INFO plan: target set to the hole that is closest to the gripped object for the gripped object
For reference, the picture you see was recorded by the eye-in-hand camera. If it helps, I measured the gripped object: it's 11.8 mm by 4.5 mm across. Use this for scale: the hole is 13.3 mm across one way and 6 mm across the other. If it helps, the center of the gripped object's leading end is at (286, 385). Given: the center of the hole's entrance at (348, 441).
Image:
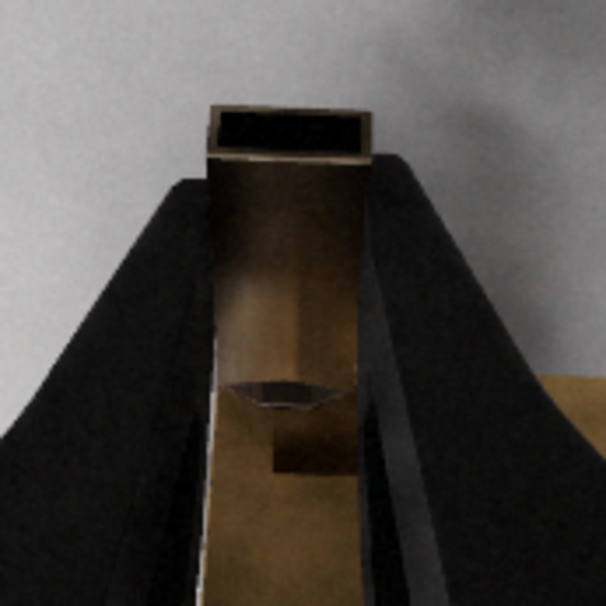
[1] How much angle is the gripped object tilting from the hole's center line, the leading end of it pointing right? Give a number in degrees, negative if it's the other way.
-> 0
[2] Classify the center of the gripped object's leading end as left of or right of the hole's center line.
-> Left
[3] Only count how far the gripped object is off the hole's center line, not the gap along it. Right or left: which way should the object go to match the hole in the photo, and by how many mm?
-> Right, 5.6 mm
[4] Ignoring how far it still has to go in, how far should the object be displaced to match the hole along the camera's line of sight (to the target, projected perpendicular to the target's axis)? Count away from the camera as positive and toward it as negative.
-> -3.2 mm
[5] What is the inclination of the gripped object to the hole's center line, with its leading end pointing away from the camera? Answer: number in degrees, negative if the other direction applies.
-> 9
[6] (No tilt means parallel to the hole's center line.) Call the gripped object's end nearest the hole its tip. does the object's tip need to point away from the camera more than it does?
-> no
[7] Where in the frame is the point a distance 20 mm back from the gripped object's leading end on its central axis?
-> (288, 262)
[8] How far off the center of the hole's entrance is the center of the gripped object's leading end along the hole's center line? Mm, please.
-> 2.4 mm
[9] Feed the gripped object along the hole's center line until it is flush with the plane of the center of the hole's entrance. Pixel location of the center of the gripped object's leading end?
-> (286, 402)
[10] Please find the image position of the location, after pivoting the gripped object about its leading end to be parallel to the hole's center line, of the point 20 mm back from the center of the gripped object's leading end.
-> (291, 226)
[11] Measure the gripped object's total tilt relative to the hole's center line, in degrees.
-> 9°
